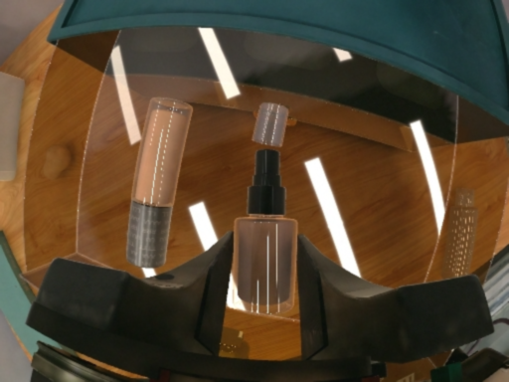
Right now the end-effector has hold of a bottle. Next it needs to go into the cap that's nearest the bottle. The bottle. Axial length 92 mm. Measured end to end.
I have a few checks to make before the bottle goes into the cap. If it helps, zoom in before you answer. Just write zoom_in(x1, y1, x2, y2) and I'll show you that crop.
zoom_in(180, 100, 320, 240)
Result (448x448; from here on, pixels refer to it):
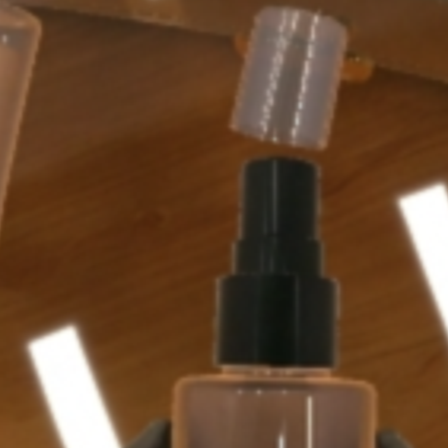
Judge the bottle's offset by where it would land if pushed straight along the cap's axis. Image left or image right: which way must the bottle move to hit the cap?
Image left
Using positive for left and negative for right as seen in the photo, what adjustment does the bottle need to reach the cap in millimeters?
+1.6 mm
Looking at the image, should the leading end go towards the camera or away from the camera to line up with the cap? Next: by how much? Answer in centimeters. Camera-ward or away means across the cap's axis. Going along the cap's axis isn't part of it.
Can't tell exactly from this view: somewhere between 0.30 cm away and 2.40 cm away. I'd look again from closer, or from another side.
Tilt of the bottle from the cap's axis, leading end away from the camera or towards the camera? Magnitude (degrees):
10.2 deg away
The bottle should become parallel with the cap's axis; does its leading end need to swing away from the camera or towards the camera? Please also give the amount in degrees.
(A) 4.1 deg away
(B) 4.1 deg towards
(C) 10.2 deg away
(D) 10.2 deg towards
D
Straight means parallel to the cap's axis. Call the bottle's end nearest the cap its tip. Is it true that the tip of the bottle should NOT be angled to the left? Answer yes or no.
yes
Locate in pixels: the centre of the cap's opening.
x=278, y=136
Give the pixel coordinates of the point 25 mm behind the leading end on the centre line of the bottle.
x=277, y=299
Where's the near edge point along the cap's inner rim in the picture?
x=279, y=130
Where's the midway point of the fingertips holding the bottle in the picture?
x=275, y=415
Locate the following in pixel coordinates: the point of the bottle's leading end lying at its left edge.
x=241, y=164
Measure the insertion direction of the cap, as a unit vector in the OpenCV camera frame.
[0.21, -0.98, -0.07]
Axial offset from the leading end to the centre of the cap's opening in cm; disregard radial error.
0.62 cm
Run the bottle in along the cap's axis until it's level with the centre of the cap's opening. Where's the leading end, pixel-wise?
x=287, y=133
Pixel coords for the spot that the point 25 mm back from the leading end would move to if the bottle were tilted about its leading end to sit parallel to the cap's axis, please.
x=252, y=296
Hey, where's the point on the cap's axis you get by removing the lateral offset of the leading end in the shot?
x=271, y=167
